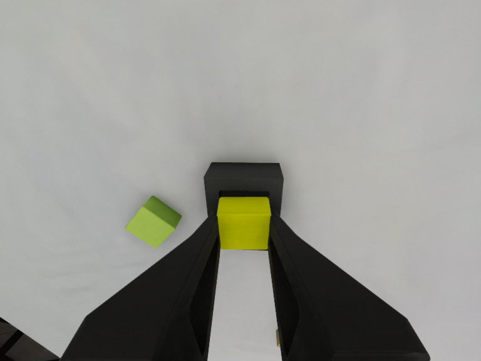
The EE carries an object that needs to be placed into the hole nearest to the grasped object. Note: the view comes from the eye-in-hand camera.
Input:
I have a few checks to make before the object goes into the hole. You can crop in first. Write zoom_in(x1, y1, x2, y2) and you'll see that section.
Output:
zoom_in(180, 170, 290, 280)
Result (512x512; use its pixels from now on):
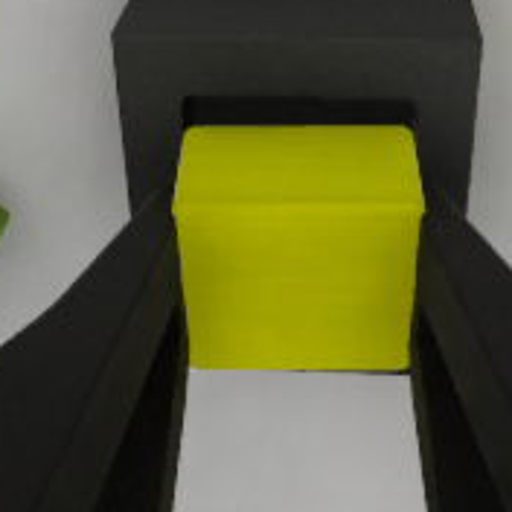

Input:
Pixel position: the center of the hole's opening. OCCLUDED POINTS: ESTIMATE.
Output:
(299, 196)

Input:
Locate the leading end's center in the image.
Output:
(298, 207)

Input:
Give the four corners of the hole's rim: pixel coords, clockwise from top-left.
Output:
(180, 94), (420, 99), (408, 289), (193, 281)

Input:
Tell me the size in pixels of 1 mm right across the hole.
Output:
7.5

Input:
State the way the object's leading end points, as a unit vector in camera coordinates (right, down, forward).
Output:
[0.01, -0.56, 0.83]

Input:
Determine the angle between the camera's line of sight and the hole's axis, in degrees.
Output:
36°

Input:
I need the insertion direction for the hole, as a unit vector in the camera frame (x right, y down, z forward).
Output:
[0.07, -0.45, 0.89]

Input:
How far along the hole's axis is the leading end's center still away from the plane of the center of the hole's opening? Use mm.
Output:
2.5 mm

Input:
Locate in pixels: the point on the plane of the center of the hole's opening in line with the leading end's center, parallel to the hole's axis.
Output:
(299, 196)

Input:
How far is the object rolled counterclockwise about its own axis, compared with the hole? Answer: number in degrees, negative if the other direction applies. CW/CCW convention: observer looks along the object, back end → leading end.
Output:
0

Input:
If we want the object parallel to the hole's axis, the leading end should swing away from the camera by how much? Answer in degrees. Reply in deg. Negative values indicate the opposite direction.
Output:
+7

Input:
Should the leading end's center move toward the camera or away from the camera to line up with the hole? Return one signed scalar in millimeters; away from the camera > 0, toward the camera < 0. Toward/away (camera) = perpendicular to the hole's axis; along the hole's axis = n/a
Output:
0.0

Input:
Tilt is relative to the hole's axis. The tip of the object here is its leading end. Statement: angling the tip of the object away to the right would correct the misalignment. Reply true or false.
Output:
true

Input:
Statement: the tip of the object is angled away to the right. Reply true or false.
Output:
false

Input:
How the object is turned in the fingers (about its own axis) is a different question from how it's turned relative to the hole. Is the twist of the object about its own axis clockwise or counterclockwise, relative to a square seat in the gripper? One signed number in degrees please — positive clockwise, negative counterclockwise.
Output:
0

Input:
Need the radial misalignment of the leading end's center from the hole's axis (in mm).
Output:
0.1 mm
